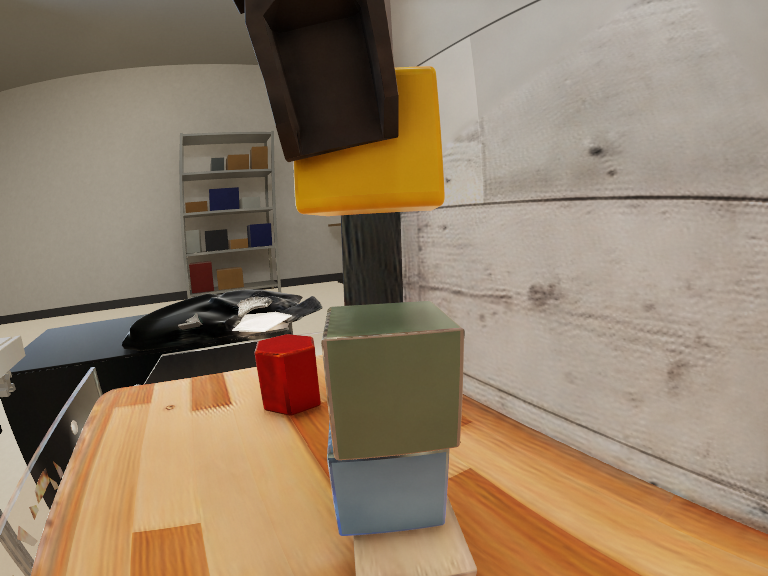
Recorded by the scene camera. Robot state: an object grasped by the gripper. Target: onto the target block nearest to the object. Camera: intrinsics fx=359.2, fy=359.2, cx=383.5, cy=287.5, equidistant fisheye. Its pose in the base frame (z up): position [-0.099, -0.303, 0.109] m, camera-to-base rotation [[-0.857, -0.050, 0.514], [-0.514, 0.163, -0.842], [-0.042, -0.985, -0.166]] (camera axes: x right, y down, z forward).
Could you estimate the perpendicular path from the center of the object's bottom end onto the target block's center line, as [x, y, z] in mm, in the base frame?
[-1.3, -1.1, 0.0]
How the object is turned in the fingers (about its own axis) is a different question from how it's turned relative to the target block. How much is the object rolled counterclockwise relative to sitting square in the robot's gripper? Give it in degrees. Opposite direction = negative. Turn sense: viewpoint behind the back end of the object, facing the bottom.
-9
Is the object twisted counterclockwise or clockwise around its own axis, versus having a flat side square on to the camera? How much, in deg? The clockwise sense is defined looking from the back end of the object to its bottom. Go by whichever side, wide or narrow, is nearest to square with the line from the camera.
clockwise, 5°
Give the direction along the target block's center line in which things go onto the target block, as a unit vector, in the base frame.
[0.00, 0.00, -1.00]
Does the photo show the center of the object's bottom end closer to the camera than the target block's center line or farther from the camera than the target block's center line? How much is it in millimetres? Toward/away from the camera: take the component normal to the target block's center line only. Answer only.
closer, 0.3 mm
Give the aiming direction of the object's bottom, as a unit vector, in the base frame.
[0.00, -0.01, -1.00]
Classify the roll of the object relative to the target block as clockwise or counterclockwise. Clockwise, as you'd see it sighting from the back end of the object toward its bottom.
clockwise
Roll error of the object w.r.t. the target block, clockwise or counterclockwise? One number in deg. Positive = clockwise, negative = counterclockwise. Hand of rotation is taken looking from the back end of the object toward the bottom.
10
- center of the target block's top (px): (386, 315)
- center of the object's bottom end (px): (374, 211)
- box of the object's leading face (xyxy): [294, 205, 445, 216]
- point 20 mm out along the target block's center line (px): (383, 230)
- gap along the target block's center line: 24.6 mm
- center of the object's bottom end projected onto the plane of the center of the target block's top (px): (379, 316)
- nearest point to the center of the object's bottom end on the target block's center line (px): (382, 211)
